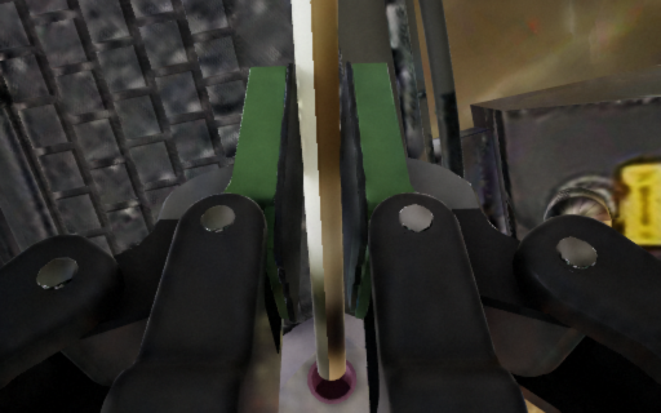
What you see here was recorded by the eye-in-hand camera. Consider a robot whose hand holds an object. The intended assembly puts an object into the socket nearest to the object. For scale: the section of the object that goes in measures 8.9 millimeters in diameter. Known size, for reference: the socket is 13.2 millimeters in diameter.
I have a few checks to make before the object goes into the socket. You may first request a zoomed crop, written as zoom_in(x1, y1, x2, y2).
zoom_in(250, 273, 390, 413)
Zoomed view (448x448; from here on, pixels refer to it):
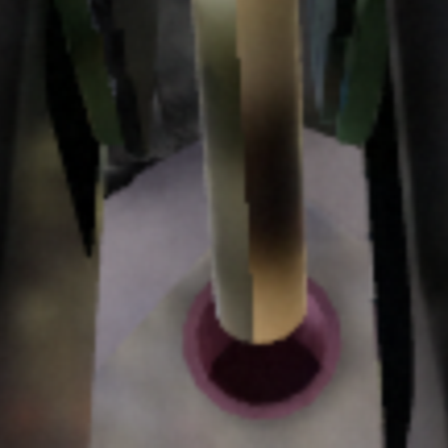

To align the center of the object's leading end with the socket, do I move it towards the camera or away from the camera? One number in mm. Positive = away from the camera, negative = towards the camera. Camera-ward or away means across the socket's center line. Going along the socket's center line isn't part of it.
0

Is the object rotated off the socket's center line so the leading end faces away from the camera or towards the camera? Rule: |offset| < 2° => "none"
Towards

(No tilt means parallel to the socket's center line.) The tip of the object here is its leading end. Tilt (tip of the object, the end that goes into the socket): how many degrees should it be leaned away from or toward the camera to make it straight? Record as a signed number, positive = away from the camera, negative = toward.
17°
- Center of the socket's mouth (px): (262, 337)
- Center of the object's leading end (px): (261, 304)
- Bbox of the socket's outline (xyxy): [196, 274, 327, 404]
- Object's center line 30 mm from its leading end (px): (249, 68)
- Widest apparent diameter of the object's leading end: 92 px
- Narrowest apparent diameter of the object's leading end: 75 px
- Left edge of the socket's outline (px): (195, 342)
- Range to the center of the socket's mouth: 15.0 cm
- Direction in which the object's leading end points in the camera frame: [0.03, 0.87, 0.50]
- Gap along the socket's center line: 8 mm
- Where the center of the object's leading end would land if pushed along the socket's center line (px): (263, 336)
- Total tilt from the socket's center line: 17°
